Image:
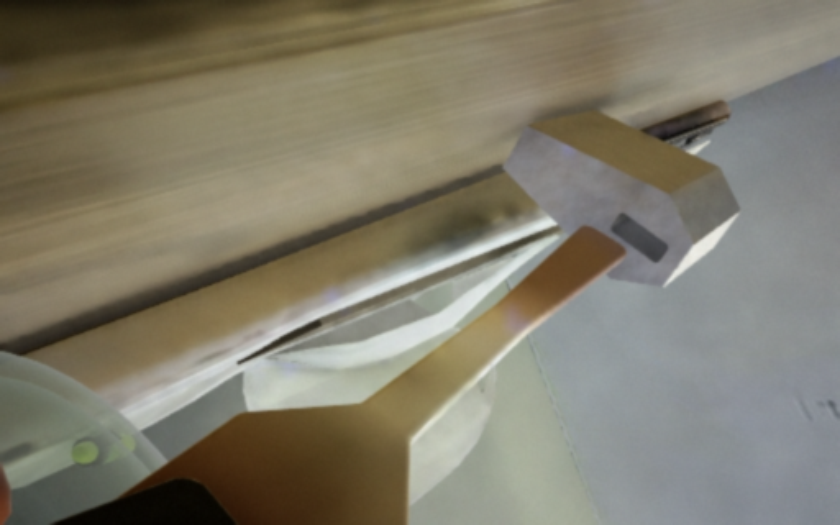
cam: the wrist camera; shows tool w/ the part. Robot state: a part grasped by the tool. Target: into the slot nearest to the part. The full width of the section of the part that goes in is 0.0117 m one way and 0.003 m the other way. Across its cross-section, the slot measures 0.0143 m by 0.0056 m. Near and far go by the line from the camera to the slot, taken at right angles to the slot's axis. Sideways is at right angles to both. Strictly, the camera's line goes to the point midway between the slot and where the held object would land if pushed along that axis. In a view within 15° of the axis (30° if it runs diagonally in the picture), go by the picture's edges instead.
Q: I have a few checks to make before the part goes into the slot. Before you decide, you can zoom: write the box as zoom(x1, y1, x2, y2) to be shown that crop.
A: zoom(480, 90, 720, 330)
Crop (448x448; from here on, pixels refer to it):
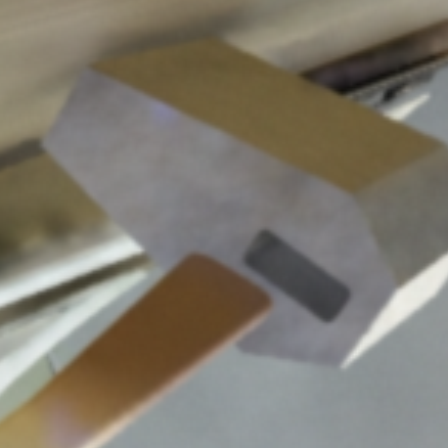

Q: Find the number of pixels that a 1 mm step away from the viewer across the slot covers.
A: 7.5

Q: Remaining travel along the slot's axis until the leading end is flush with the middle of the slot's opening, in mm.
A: 18.4 mm

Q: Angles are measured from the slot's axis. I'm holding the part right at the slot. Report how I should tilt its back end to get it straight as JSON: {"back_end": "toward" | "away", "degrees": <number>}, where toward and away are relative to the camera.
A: {"back_end": "away", "degrees": 3}

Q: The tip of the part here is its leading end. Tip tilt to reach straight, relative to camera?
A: 3° toward the camera.

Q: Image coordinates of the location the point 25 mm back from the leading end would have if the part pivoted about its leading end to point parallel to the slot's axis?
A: (150, 327)

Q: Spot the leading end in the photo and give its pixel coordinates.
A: (232, 281)

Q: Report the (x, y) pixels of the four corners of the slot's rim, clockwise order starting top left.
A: (262, 225), (354, 292), (330, 326), (239, 260)

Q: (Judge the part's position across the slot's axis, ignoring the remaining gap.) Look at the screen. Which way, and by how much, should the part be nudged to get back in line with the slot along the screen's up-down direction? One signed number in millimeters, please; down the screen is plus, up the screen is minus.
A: +3.3 mm

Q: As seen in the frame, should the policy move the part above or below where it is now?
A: Below

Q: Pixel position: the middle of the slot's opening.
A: (296, 276)

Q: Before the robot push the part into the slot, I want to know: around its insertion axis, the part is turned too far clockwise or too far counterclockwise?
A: Too far counterclockwise

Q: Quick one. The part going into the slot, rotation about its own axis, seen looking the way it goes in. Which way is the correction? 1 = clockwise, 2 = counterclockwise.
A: 1

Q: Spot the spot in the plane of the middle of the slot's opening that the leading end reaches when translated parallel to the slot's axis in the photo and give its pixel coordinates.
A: (283, 253)

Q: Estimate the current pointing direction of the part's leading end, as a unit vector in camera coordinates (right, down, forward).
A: [0.44, -0.25, 0.86]

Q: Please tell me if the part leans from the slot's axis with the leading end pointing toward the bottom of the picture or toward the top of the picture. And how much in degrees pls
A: up, 4°

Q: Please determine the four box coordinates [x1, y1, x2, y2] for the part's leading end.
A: [187, 247, 277, 315]

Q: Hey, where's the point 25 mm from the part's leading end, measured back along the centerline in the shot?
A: (169, 334)
